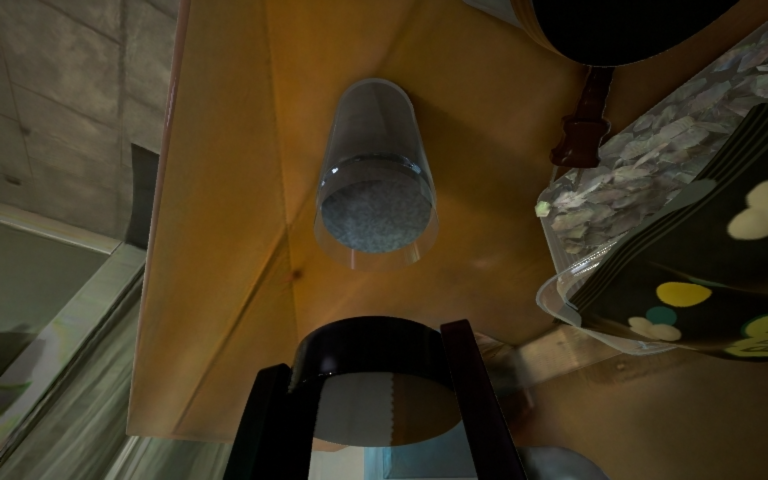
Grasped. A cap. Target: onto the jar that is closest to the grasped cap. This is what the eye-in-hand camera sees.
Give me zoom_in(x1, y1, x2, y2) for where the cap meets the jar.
zoom_in(170, 130, 520, 480)
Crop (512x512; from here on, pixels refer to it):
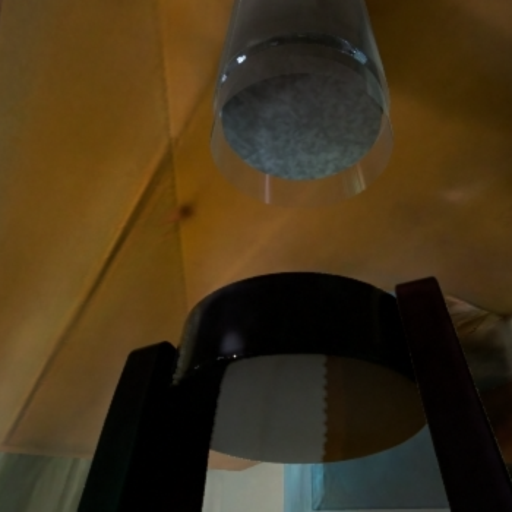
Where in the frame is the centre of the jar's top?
(302, 126)
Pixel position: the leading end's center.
(301, 344)
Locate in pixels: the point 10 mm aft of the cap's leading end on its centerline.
(300, 400)
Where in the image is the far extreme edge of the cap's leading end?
(301, 396)
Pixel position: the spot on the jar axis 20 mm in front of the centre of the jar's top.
(303, 191)
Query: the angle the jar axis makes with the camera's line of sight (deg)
39.8
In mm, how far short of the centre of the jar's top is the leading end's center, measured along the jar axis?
42 mm
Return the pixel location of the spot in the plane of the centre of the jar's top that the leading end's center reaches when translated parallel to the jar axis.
(299, 181)
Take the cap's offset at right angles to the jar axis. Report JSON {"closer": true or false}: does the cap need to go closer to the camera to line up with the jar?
{"closer": true}
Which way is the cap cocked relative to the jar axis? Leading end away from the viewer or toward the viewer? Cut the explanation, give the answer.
away
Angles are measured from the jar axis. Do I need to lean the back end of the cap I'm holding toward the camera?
No.
